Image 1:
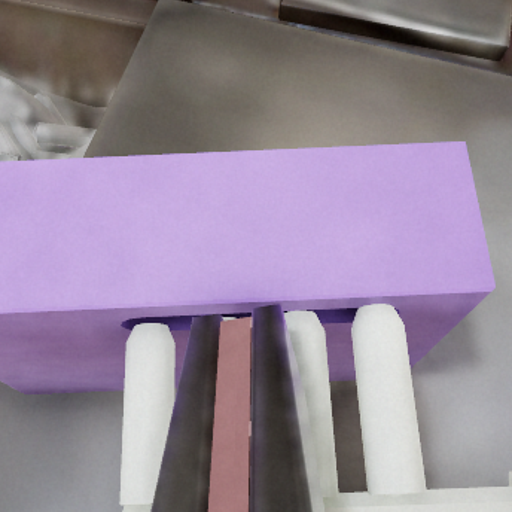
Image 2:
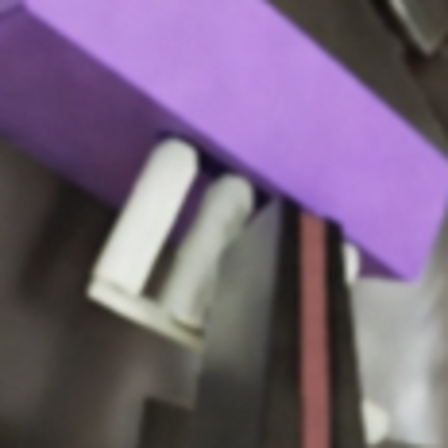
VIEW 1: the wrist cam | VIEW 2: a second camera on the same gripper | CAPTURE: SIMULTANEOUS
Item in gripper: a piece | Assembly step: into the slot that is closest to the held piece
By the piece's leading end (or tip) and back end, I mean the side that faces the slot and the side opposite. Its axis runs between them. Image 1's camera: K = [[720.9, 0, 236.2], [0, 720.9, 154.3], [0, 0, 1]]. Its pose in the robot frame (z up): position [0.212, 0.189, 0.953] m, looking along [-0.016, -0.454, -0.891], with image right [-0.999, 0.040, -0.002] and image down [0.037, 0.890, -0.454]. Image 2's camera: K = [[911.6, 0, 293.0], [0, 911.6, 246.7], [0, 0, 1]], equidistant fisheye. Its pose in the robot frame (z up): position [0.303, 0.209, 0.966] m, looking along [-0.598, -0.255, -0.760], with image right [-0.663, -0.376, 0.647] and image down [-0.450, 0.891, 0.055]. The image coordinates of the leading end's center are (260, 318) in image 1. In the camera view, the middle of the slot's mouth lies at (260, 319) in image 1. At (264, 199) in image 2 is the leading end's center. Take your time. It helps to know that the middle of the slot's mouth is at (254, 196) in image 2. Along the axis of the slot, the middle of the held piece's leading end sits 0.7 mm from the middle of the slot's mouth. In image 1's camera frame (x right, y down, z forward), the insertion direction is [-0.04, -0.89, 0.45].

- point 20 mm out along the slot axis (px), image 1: (267, 441)
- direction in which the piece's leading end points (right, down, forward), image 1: [-0.03, -0.89, 0.45]
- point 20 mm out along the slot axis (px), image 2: (213, 289)
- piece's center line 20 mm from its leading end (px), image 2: (222, 293)
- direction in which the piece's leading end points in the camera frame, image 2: [0.38, -0.89, 0.26]
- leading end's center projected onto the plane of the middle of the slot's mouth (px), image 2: (266, 195)
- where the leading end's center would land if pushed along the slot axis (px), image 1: (260, 314)
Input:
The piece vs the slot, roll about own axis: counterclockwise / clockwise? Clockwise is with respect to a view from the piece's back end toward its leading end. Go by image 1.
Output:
counterclockwise
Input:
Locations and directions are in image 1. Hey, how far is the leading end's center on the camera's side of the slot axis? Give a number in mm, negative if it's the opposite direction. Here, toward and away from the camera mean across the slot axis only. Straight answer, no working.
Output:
4
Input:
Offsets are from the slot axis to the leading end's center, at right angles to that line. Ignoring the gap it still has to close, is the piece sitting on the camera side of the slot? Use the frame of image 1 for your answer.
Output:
Yes
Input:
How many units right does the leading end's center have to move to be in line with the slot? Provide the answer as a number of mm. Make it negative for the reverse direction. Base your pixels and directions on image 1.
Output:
0
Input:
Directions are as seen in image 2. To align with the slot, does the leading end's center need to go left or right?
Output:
left
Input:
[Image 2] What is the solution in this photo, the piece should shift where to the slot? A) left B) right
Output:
A
